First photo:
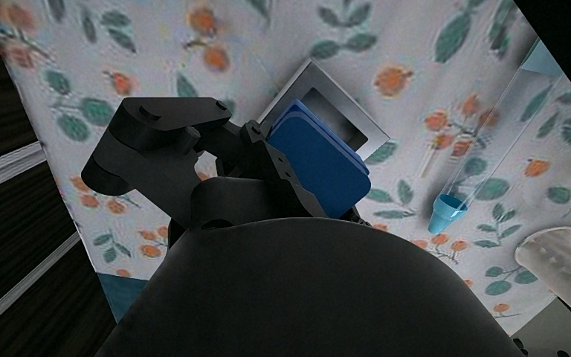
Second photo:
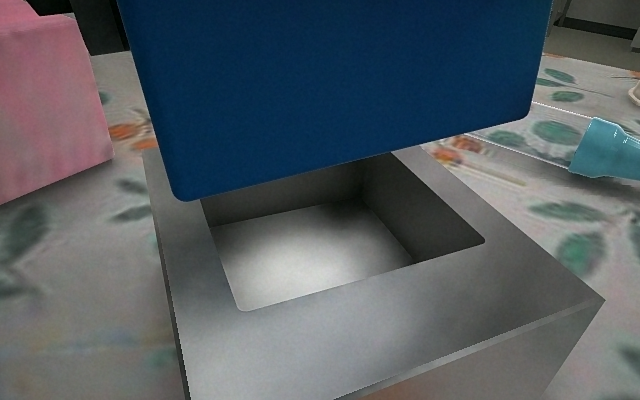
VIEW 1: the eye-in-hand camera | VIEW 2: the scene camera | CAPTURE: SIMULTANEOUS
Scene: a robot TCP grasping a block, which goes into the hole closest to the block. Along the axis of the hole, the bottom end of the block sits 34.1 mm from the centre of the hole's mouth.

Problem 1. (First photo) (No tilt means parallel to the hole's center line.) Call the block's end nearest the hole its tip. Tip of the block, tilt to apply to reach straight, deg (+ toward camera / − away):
6.5°
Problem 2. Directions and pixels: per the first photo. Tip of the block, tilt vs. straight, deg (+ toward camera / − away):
-6.5°
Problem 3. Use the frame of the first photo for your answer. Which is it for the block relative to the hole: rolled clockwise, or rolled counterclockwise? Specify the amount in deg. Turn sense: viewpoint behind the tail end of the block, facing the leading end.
clockwise, 0.3°
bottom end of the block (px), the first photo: [299, 159]
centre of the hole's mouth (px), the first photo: [314, 142]
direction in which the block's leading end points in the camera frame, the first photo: [0.06, -0.41, 0.91]
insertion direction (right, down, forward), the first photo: [0.05, -0.51, 0.86]
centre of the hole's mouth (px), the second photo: [322, 197]
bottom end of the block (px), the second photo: [306, 99]
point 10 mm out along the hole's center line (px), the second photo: [324, 167]
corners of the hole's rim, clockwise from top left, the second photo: [186, 159], [369, 131], [489, 242], [237, 315]
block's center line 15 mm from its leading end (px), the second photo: [302, 27]
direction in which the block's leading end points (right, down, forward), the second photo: [0.05, 0.83, 0.55]
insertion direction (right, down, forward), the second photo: [-0.06, 0.81, 0.59]
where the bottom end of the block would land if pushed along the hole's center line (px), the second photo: [302, 220]
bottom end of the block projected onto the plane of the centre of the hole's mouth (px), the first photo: [299, 142]
